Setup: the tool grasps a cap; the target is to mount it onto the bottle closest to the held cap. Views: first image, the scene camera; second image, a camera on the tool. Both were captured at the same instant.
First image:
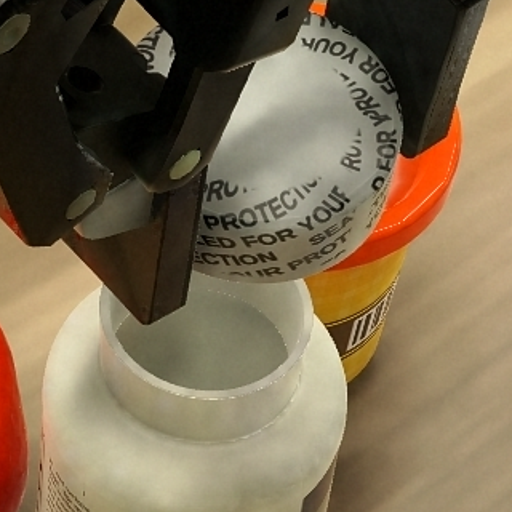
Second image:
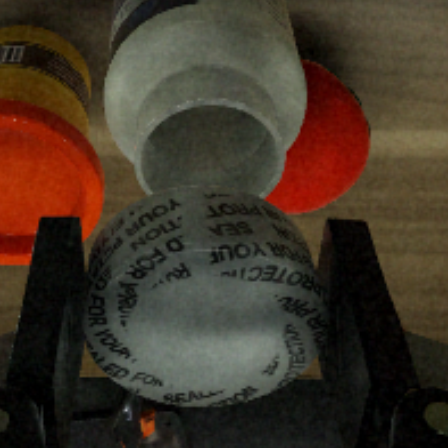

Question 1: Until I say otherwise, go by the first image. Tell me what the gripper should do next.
Shift the cap 0.0037 m left and 0.0016 m closer to the camera. Then slide it straight on.
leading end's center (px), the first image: [251, 177]
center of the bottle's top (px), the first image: [206, 309]
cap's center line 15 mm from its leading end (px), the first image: [260, 113]
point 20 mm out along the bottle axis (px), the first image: [217, 229]
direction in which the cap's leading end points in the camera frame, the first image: [-0.14, 0.52, 0.84]
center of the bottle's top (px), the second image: [209, 163]
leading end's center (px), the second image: [196, 264]
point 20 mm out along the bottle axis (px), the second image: [214, 228]
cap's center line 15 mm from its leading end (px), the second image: [201, 328]
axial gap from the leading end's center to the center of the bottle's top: 0.0312 m
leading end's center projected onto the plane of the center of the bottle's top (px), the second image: [192, 156]
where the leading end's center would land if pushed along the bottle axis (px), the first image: [233, 304]

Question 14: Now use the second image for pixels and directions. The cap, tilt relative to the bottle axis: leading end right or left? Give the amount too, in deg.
left, 1°
